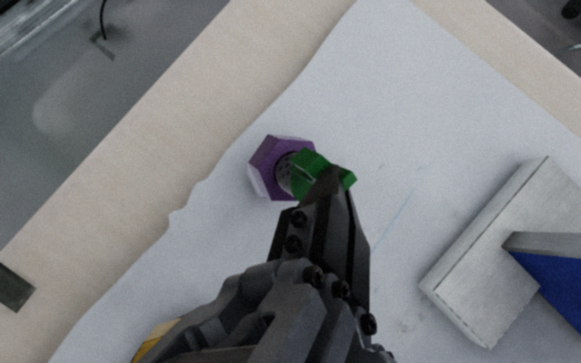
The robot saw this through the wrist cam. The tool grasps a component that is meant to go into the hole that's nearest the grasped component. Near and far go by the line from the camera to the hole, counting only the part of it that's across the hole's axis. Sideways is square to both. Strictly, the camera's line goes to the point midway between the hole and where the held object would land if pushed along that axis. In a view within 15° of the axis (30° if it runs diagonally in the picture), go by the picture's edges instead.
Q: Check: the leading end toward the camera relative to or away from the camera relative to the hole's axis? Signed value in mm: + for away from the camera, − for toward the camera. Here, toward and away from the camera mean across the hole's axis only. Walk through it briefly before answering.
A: Leading end at [291, 170], hole at [292, 171]
Gap along the axis ≈ 2.1 mm
Pushed straight in, it lands at [290, 169]
Its miss has a component of 3.1 px toward the camera
Scale that way ≈ 1.48 px/mm
Offset = 3.1 / 1.48 = 2.1 mm
=> -2.1

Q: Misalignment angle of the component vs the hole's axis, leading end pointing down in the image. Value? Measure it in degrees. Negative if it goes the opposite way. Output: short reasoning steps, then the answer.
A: Leading end at [291, 170]
50 mm back along its center line: [336, 195]
If it were straight, that would be at [335, 196]
The difference has a component of 1.4 px up in the image
At about 2.16 px/mm, that's 1.4 / 2.16 = 0.6 mm
Its rear end leans asin(0.6 / 50) = 1° that way, so its leading end points down in the image
=> 1

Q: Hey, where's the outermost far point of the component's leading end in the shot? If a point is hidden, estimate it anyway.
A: [304, 178]

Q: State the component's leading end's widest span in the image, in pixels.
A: 36

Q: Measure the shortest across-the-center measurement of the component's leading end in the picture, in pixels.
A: 31

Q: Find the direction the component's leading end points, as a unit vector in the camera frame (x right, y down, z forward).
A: [-0.41, -0.25, 0.88]
